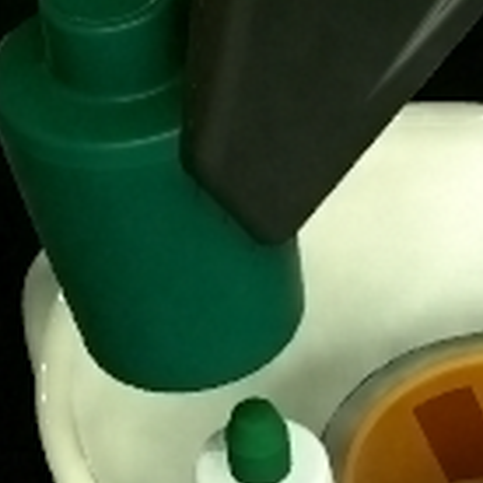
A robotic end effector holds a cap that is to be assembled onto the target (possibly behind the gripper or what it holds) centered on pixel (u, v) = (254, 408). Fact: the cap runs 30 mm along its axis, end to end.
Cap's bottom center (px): (195, 316)
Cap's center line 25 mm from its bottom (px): (122, 52)
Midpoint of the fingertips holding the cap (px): (126, 162)
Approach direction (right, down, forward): [-0.12, 0.67, 0.73]
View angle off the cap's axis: 47°
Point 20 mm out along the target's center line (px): (250, 216)
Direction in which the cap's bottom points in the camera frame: [0.04, 0.64, 0.77]
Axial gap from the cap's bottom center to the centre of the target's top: 10.6 mm
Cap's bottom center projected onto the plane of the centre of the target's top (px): (200, 414)

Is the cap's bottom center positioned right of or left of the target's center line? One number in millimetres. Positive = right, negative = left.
-4.3

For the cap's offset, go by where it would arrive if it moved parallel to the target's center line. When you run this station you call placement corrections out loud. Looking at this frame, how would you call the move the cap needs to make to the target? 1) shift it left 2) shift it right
2

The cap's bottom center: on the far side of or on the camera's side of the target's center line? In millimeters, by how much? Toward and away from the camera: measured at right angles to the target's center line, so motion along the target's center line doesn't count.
Camera's side, 0.5 mm

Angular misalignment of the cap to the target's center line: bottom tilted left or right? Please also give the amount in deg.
Right, 9°

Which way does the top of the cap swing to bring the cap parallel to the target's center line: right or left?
Right

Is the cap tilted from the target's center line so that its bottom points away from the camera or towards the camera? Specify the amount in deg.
Away, 1°
